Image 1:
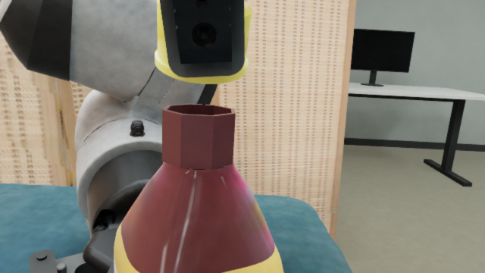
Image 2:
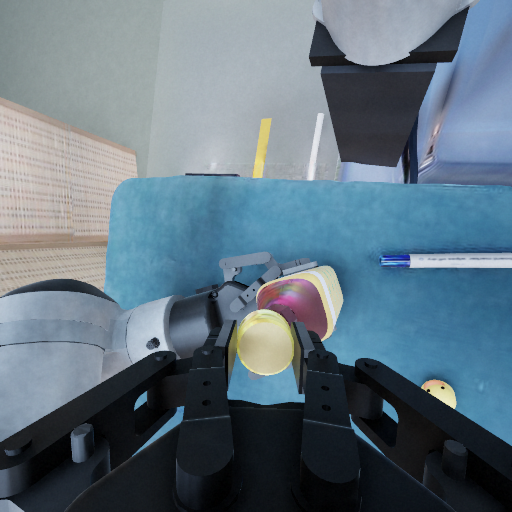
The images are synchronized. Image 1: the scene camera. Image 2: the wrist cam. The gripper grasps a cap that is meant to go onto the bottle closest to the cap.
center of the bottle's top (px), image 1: x=200, y=109
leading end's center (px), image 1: x=201, y=64
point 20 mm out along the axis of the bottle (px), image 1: x=201, y=53
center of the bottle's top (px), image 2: x=271, y=328
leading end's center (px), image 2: x=264, y=335
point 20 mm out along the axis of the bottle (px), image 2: x=260, y=337
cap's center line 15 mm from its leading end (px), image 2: x=264, y=343
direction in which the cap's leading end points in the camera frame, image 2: [0.02, 0.01, 1.00]
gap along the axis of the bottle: 16.1 mm
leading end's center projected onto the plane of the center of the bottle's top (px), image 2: x=272, y=328
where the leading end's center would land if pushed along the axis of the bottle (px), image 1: x=200, y=109

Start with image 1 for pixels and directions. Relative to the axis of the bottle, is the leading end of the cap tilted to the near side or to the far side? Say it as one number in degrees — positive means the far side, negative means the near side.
21

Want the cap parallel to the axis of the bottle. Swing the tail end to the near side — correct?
no
